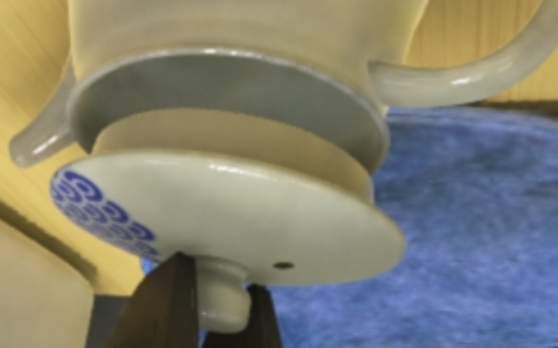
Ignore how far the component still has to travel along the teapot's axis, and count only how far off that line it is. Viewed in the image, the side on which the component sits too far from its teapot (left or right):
Right

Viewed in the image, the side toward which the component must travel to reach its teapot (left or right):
Left

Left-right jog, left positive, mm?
2.0 mm

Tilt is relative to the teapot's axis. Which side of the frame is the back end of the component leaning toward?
Left

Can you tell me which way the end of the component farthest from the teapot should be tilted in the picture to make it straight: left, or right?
Right

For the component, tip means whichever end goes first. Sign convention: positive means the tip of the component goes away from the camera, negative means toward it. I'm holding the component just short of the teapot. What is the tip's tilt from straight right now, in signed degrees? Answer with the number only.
-4

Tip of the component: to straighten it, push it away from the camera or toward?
Away

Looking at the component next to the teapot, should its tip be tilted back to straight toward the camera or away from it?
Its tip should be tilted back away from the camera.

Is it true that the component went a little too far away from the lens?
No

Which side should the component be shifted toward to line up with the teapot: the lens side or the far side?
the far side
